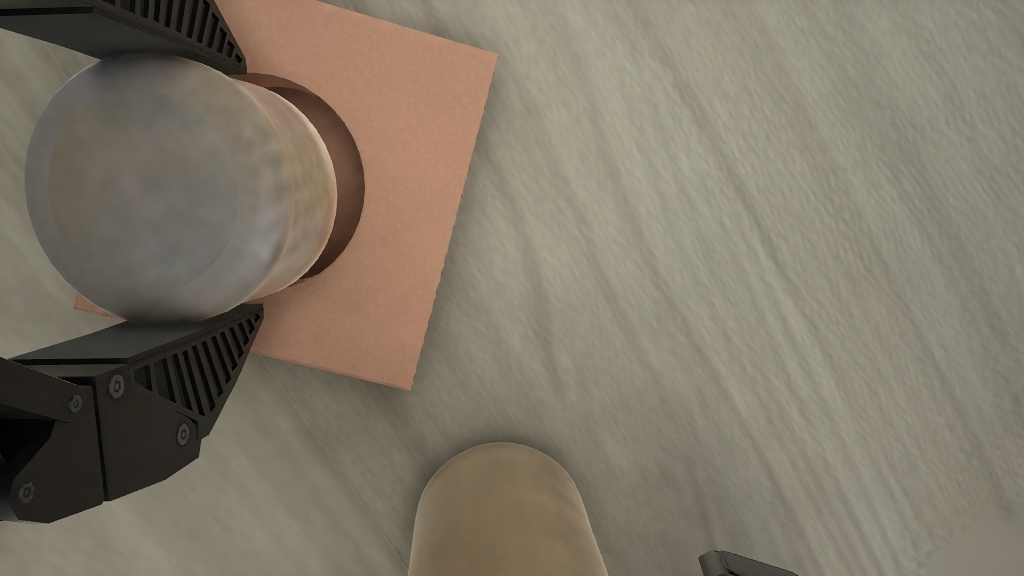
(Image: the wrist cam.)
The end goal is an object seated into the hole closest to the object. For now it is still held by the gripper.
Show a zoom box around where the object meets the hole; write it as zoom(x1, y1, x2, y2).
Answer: zoom(50, 0, 550, 500)
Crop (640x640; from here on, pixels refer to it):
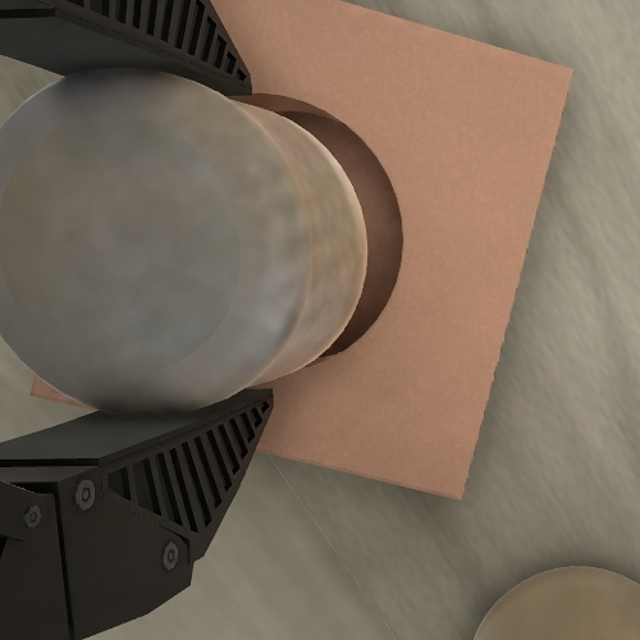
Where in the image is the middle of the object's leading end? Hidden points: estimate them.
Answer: (235, 246)
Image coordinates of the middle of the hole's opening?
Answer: (263, 235)
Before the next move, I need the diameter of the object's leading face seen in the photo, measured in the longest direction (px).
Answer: 281 px
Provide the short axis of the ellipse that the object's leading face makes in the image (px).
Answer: 258 px
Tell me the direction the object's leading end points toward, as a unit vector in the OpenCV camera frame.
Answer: [0.10, -0.14, 0.99]
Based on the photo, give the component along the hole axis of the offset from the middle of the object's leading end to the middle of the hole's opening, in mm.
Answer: 8 mm
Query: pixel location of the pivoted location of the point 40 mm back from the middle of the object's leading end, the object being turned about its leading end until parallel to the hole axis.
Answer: (164, 244)
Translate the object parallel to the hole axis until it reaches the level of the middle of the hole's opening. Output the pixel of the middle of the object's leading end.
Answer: (246, 246)
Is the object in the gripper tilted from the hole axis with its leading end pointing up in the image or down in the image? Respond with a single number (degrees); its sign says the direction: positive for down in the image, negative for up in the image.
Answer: -0.9
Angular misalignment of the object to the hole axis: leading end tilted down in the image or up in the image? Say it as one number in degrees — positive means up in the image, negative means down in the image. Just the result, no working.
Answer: +0.9
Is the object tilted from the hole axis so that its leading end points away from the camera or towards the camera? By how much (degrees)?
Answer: towards, 9.2°
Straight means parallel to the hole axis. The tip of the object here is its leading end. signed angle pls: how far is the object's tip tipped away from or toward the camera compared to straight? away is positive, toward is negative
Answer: -9.2°
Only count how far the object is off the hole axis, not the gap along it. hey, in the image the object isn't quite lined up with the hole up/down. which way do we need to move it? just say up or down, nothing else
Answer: up
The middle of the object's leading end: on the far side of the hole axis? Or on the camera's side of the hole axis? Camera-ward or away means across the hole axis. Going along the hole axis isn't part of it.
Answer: far side
